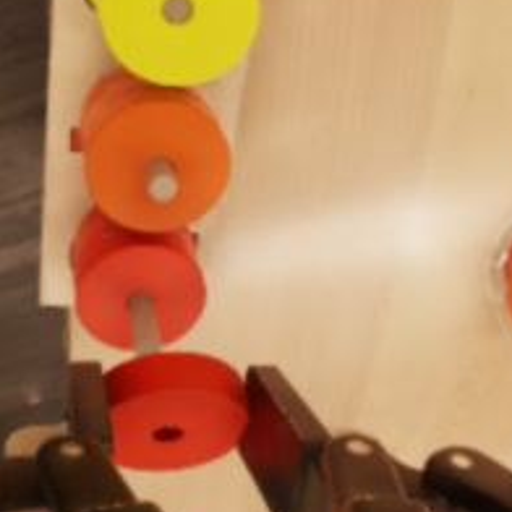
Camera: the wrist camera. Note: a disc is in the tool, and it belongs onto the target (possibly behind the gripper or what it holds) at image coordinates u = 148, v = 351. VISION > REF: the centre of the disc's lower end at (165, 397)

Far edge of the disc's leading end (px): (172, 435)
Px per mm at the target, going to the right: 3.9
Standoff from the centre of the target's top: 21 mm
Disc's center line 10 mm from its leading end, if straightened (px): (171, 428)
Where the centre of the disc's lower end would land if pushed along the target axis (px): (155, 341)

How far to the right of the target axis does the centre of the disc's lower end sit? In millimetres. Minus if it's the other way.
+2

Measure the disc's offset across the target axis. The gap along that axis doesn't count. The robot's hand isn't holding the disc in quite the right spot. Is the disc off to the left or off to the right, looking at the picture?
It's off to the right.

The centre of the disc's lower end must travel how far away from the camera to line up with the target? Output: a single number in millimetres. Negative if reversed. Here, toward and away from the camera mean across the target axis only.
+3

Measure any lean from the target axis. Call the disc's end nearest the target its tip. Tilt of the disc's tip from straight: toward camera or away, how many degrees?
Toward, 13°

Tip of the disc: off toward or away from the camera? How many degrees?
Toward, 13°

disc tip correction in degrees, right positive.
-3

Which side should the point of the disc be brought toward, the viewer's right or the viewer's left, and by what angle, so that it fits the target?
The viewer's left, 3°
